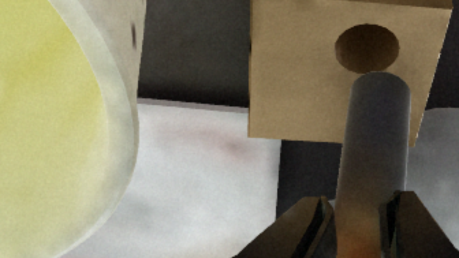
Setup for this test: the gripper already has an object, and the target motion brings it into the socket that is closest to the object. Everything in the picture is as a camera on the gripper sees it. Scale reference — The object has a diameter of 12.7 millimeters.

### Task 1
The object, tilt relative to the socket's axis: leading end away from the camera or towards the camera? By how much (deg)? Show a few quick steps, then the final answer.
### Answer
If it were straight, the object would be seen about 45° from end-on
It's seen about 44° from end-on
Its rear end leans 45 - 44 = 1° towards the camera, so its leading end points away from the camera
=> 1° away
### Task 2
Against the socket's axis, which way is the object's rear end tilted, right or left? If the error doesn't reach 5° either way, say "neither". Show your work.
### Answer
Leading end at (380, 92)
30 mm back along its center line: (369, 206)
If it were straight, that would be at (390, 208)
The difference has a component of 20.8 px left
At about 5.43 px/mm, that's 20.8 / 5.43 = 3.8 mm
Its rear end leans asin(3.8 / 30) = 7° that way, so its leading end points right
=> left
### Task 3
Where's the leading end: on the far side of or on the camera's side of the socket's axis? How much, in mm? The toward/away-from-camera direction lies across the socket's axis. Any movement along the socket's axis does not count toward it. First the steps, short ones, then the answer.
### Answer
Leading end at (380, 92), socket at (366, 49)
Gap along the axis ≈ 9.6 mm
Pushed straight in, it lands at (377, 61)
Its miss has a component of 12.2 px away from the camera
Scale that way ≈ 3.56 px/mm
Offset = 12.2 / 3.56 = 3.4 mm
=> 3.4 mm to the far side
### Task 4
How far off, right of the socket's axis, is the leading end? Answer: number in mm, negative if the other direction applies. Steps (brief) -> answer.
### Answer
Leading end at (380, 92), socket at (366, 49)
Gap along the axis ≈ 9.6 mm
Pushed straight in, it lands at (377, 61)
Its miss has a component of 10.1 px right
Scale that way ≈ 4.7 px/mm
Offset = 10.1 / 4.7 = 2.1 mm
=> +2.1
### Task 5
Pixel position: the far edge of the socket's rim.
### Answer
(369, 73)
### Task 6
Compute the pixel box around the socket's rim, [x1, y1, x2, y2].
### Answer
[334, 23, 399, 73]
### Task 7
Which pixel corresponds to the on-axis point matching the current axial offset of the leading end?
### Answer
(369, 81)
